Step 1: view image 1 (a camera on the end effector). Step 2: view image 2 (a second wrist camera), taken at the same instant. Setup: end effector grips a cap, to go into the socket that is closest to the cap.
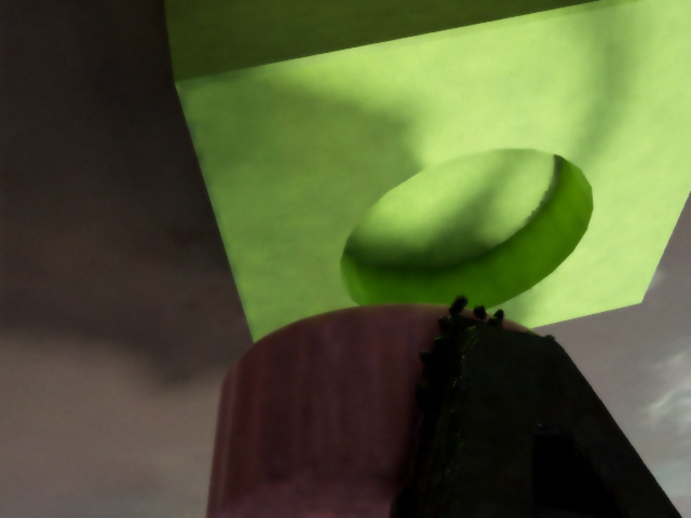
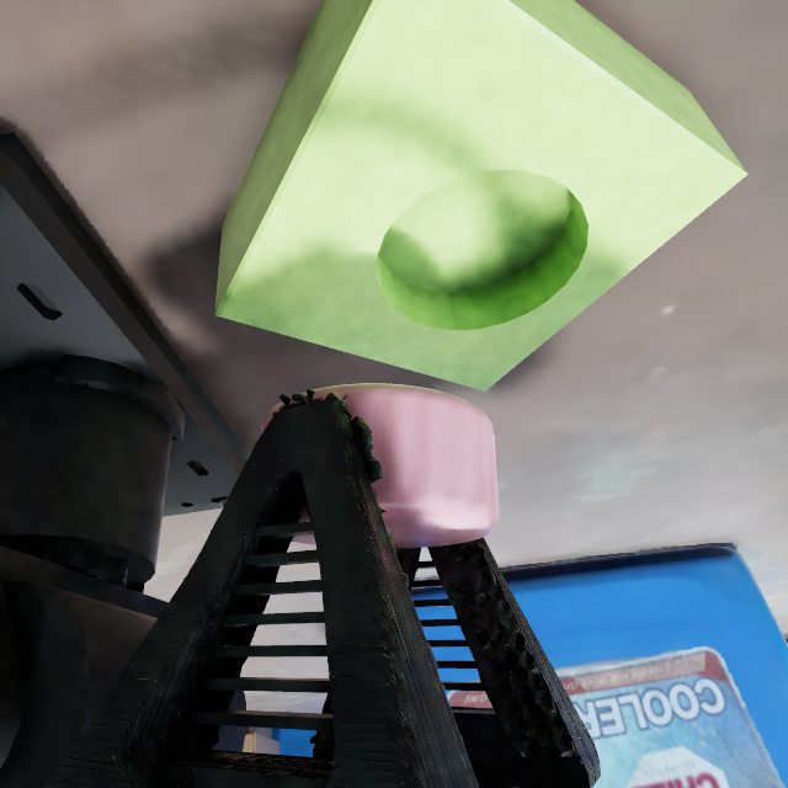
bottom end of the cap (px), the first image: (395, 390)
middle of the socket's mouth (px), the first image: (467, 246)
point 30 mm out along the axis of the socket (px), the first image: (518, 367)
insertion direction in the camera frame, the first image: [-0.22, -0.76, 0.61]
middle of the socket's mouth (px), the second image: (481, 261)
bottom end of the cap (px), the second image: (378, 423)
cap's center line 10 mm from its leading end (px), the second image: (377, 464)
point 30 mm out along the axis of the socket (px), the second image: (505, 353)
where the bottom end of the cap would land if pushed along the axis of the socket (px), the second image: (365, 301)
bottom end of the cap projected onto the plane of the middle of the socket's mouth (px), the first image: (341, 207)
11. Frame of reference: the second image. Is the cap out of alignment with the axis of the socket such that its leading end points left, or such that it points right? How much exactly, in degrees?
7.9° right
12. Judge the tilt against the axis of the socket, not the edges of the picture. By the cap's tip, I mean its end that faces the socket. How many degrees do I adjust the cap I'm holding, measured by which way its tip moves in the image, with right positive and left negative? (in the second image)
-7.9°
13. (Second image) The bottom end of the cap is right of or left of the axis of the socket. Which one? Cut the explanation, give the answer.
left
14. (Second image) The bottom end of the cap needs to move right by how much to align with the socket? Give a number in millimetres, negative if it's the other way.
+32.2
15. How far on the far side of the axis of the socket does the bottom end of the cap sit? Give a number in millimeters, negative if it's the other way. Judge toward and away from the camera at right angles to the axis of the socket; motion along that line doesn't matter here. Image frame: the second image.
+6.3
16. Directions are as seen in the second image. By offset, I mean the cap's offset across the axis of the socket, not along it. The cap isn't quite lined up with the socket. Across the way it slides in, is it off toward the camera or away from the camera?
away
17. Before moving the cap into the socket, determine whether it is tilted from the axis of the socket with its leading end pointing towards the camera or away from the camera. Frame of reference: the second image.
towards
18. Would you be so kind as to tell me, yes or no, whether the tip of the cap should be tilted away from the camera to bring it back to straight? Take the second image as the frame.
Yes
